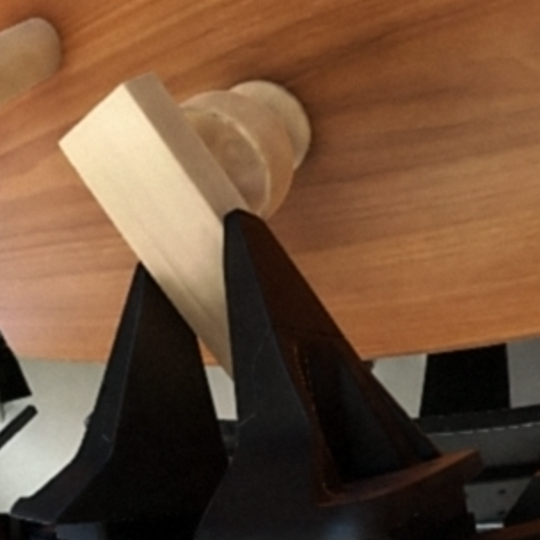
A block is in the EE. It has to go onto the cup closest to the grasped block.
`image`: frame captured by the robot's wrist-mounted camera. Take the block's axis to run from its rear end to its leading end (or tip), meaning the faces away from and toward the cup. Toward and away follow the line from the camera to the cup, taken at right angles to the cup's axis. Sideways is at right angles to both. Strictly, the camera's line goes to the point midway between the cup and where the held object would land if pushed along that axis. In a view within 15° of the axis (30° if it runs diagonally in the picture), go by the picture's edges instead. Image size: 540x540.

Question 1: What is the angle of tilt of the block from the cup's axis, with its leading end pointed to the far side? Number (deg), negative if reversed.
-1

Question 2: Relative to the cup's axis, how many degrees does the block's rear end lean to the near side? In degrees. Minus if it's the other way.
-1

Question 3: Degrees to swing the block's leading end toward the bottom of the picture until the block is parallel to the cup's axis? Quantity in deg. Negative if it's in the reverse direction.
1

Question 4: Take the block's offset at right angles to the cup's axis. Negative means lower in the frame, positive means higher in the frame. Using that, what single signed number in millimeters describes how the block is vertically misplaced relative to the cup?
-14 mm
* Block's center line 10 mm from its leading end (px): x=198, y=252
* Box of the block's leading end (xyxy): [89, 69, 342, 366]
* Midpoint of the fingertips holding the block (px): x=194, y=243
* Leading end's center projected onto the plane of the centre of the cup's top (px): x=240, y=207
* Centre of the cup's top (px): x=200, y=180
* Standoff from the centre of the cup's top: 19 mm
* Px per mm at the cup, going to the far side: 2.7
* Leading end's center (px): x=214, y=234

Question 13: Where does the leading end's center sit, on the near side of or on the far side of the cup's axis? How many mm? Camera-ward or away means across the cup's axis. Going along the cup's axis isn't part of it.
Near side, 4 mm
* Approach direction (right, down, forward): [0.46, -0.34, 0.82]
